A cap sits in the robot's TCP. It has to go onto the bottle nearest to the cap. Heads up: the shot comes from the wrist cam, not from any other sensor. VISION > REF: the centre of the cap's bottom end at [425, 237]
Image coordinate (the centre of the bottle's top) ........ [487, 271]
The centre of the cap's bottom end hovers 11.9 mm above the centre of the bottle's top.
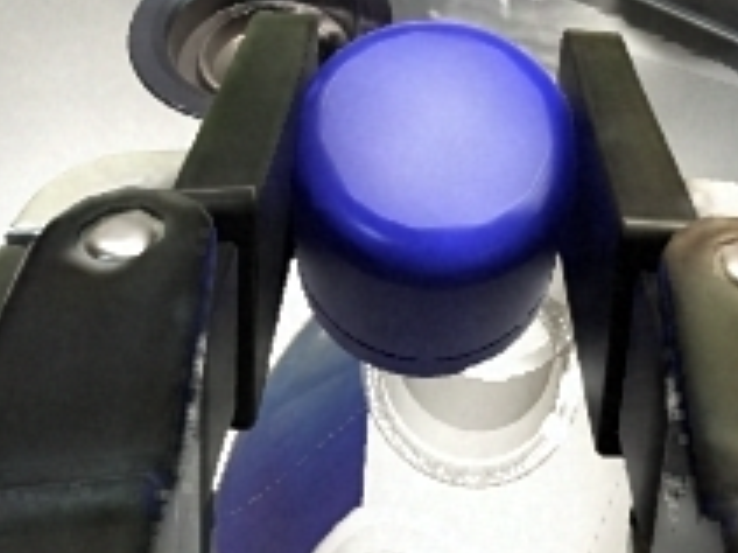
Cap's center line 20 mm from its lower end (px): [435, 133]
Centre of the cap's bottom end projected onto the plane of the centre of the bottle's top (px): [419, 295]
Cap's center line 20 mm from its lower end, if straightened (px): [437, 120]
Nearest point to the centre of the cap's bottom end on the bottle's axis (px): [497, 213]
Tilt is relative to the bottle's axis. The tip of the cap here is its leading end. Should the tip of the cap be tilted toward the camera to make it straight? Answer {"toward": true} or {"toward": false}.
{"toward": true}
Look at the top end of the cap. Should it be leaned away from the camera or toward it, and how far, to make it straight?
Away from the camera, 4.4 degrees
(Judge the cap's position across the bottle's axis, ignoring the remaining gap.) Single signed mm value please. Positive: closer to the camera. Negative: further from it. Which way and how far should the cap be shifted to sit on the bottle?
-5
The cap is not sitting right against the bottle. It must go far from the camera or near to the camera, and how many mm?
Far from the camera, by 5 mm.
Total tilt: 4.4 degrees
